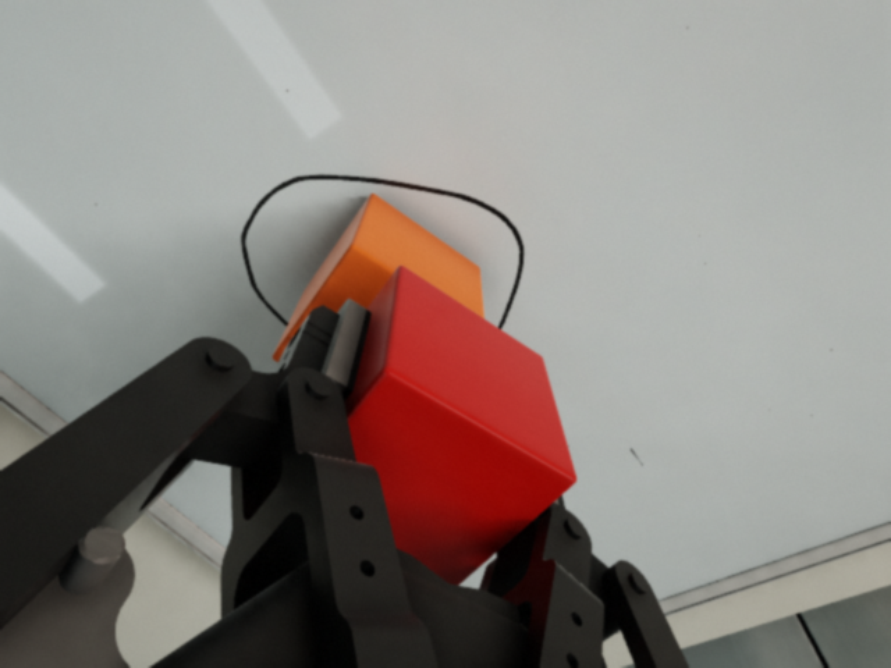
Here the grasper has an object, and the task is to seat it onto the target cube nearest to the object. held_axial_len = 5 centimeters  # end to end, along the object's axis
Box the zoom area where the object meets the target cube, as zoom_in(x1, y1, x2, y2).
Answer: zoom_in(190, 130, 710, 650)
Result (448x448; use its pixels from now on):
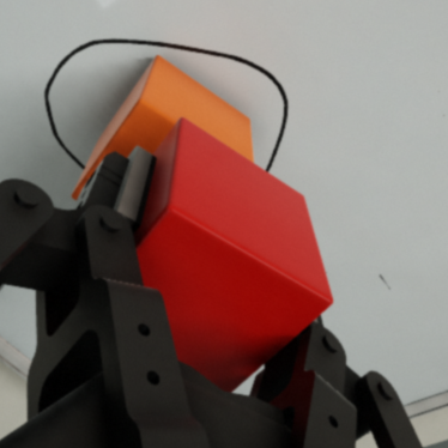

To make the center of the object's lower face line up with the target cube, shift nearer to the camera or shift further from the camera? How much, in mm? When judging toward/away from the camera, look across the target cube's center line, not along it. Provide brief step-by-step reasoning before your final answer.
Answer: Leading end at (201, 209), target cube at (161, 187)
Gap along the axis ≈ 15.7 mm
Pushed straight on, it lands at (203, 184)
Its miss has a component of 9.5 px nearer to the camera
Scale that way ≈ 2.28 px/mm
Offset = 9.5 / 2.28 = 4.2 mm
Answer: 4.2 mm further

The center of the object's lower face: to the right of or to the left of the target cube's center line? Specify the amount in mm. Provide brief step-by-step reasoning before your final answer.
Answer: Leading end at (201, 209), target cube at (161, 187)
Gap along the axis ≈ 15.7 mm
Pushed straight on, it lands at (203, 184)
Its miss has a component of 41.2 px to the right
Scale that way ≈ 2.73 px/mm
Offset = 41.2 / 2.73 = 15.1 mm
Answer: 15.1 mm right

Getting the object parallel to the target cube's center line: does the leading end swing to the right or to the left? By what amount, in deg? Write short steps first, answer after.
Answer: Leading end at (201, 209)
50 mm back along its center line: (197, 319)
If it were straight, that would be at (192, 322)
The difference has a component of 4.0 px to the right
At about 3.92 px/mm, that's 4.0 / 3.92 = 1.0 mm
Its rear end leans asin(1.0 / 50) = 1° that way, so its leading end points to the left
Answer: 1° right

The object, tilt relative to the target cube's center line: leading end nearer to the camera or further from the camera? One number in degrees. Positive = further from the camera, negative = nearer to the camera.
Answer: 1
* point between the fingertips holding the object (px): (204, 223)
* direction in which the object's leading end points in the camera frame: [-0.01, -0.50, 0.86]
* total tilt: 2°
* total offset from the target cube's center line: 15.7 mm
